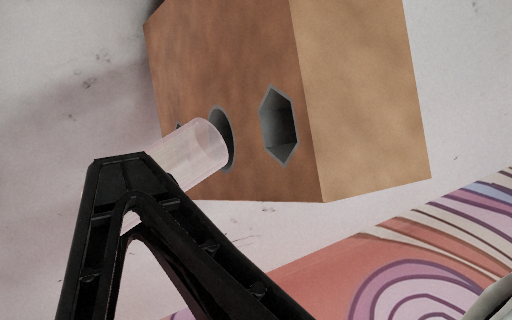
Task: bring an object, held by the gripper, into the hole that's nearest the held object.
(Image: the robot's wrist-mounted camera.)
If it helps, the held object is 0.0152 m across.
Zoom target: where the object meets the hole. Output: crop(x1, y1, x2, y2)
crop(130, 80, 270, 220)
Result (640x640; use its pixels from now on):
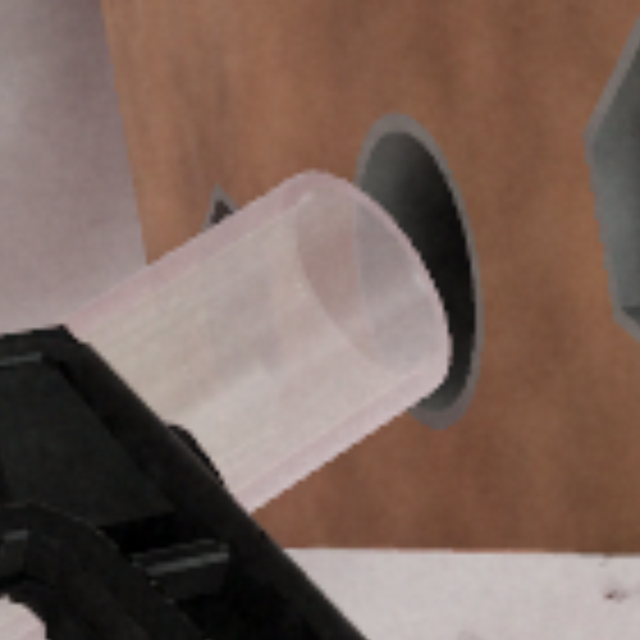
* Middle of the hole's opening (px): (413, 271)
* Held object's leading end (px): (364, 283)
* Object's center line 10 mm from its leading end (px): (235, 365)
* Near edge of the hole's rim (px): (470, 262)
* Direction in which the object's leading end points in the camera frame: [0.71, -0.49, 0.51]
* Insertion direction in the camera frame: [0.89, -0.16, 0.44]
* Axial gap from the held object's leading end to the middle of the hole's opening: 3 mm
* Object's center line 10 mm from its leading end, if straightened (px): (206, 308)
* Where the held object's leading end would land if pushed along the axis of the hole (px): (412, 275)
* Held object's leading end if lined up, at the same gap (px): (366, 279)

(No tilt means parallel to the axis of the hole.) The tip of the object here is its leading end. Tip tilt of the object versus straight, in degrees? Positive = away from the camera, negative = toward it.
+8°

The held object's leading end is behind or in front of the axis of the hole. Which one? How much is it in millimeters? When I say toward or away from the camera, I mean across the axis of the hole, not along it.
0 mm

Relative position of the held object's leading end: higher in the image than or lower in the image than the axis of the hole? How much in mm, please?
0 mm

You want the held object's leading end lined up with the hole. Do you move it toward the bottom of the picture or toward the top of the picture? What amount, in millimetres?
0 mm

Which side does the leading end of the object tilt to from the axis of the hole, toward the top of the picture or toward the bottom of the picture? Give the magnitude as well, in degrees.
Up, 21°

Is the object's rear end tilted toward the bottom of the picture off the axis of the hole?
Yes
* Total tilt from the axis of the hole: 22°
